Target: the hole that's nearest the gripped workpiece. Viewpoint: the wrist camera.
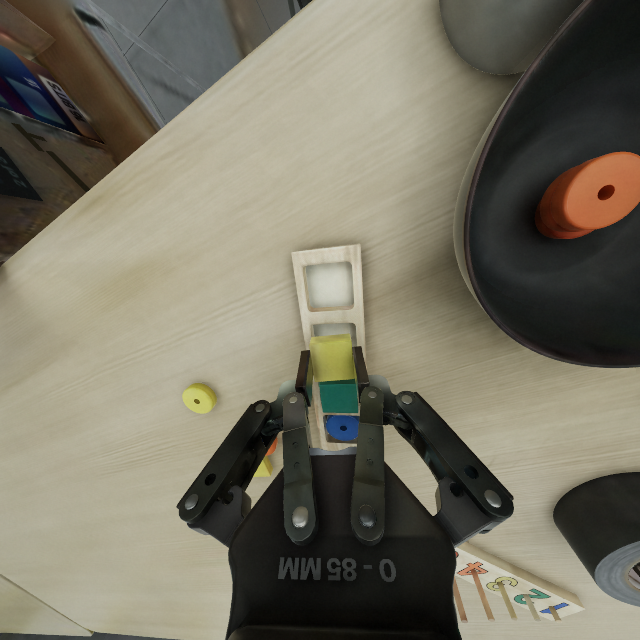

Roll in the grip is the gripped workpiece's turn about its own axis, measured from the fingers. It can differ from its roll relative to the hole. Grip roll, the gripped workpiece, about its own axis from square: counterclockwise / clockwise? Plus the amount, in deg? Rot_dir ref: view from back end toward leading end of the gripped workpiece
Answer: counterclockwise, 1°
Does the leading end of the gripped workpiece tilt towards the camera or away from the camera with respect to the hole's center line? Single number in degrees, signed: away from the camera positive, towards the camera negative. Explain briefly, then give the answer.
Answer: If it were straight, the gripped workpiece would be seen about 30° from end-on
It's seen about 25° from end-on
Its back end leans 30 - 25 = 5° towards the camera, so its leading end points away from the camera
Final answer: 5
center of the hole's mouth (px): x=334, y=343
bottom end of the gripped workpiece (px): x=332, y=352
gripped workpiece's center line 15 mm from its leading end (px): x=332, y=361
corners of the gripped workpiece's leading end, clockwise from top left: x=310, y=336, x=350, y=332, x=353, y=368, x=316, y=371
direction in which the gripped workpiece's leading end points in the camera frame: [0.06, -0.28, 0.96]
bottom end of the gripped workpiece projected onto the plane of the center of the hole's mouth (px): x=334, y=344
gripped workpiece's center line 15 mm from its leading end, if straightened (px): x=330, y=362
